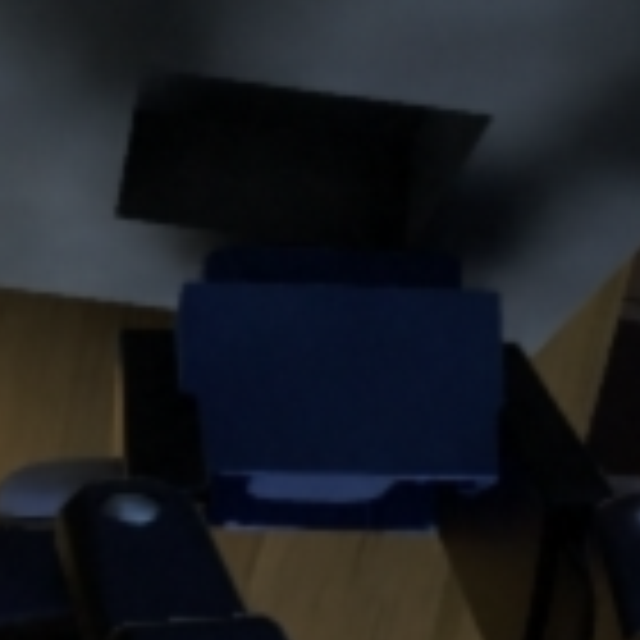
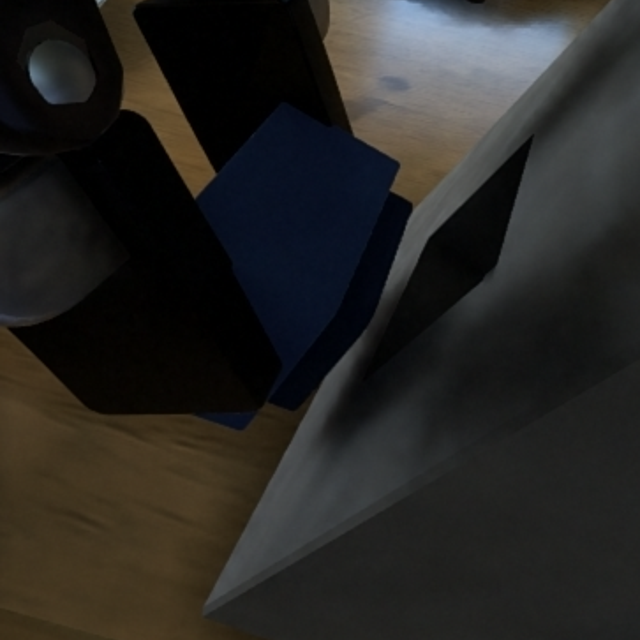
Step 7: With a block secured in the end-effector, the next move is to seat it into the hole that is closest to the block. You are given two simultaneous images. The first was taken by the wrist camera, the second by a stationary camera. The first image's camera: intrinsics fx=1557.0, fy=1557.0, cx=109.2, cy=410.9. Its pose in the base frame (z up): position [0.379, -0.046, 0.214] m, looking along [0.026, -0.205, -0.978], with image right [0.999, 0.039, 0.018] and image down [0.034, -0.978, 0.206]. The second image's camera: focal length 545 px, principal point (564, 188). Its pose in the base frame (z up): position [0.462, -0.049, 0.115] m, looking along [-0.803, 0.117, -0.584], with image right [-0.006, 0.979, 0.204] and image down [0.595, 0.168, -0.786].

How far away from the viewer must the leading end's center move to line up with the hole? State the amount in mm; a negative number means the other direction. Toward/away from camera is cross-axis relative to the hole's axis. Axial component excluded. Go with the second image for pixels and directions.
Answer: -6
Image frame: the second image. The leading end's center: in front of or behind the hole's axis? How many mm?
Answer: Behind, 6 mm
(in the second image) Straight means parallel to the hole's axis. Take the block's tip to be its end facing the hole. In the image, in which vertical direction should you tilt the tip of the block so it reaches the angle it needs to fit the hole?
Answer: Down
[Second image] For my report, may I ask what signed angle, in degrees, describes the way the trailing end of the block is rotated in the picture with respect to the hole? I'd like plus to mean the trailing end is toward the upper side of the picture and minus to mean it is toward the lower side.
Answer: -6°
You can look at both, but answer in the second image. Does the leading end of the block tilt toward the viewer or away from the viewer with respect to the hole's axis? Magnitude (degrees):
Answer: Away, 1°
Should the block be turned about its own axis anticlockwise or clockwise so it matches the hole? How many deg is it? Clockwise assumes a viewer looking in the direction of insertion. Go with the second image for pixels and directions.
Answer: Clockwise, 3°
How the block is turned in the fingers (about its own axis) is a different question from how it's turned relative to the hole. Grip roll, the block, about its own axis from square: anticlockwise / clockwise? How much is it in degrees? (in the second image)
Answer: Anticlockwise, 2°
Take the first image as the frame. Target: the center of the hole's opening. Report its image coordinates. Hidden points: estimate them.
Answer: (286, 171)
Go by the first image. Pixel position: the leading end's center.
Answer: (318, 290)
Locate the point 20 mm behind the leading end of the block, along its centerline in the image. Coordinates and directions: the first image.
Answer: (319, 469)
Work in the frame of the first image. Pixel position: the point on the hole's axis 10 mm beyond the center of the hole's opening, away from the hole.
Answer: (279, 261)
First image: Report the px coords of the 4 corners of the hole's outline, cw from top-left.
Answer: (141, 67), (495, 115), (404, 256), (114, 217)
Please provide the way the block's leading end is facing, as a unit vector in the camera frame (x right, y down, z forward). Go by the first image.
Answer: [0.03, -0.97, 0.25]
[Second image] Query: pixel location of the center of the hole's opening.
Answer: (453, 250)
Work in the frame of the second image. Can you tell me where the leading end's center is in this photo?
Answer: (357, 301)
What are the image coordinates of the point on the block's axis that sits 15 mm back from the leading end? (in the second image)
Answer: (260, 258)
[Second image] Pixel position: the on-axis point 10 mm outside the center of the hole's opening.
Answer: (398, 213)
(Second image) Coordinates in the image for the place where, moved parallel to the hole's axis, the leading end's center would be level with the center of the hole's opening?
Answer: (393, 323)
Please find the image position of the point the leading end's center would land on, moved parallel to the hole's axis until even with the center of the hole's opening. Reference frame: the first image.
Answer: (322, 235)
